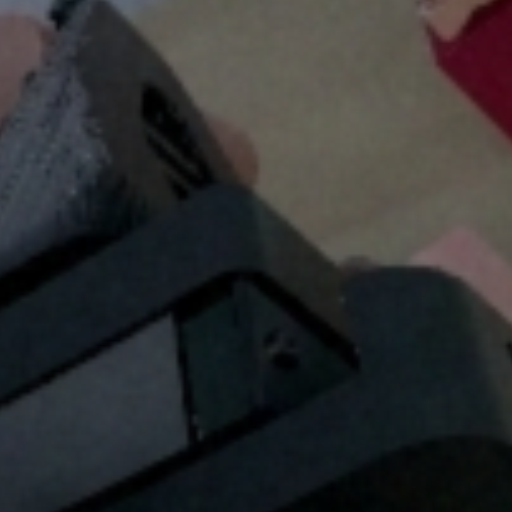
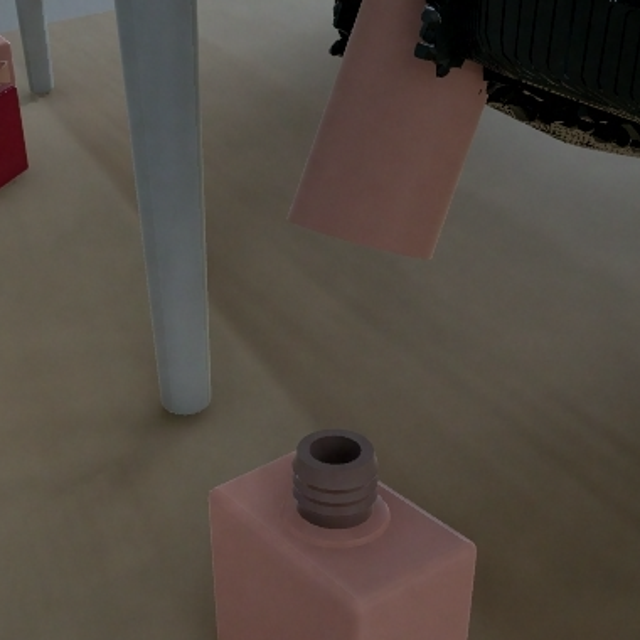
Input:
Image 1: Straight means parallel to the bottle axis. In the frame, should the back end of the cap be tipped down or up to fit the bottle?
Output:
up
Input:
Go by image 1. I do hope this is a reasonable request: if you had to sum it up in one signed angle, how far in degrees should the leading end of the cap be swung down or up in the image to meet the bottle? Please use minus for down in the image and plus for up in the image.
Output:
-9°
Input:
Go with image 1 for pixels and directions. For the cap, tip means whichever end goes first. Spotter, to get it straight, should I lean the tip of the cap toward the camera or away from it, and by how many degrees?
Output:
Toward the camera, 25°
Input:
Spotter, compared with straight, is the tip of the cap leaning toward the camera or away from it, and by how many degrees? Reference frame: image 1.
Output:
Away from the camera, 25°
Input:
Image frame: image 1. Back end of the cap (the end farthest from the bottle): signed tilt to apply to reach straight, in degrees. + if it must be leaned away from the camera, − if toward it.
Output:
25°
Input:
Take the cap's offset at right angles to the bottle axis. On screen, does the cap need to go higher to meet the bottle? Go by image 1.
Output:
Yes
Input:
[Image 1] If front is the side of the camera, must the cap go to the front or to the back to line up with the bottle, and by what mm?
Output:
To the back, 1.7 mm.
